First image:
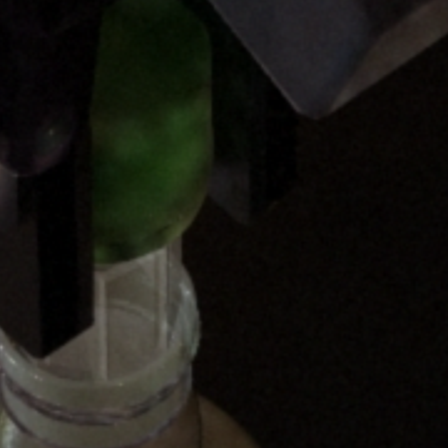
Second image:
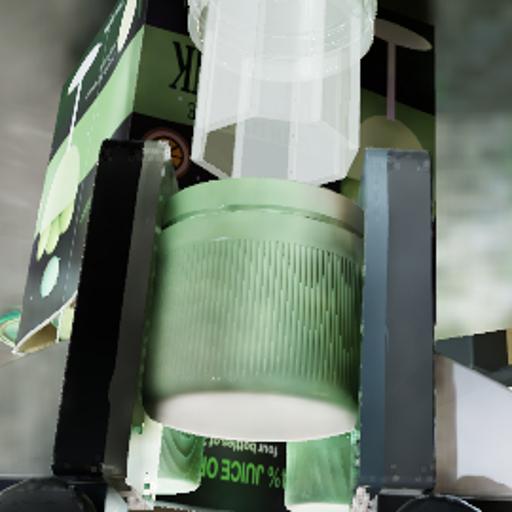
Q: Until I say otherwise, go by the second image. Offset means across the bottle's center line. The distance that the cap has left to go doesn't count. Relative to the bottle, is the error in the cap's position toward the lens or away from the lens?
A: Away from the lens
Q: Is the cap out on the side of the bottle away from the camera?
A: Yes
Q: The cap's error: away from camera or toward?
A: Away from the camera.
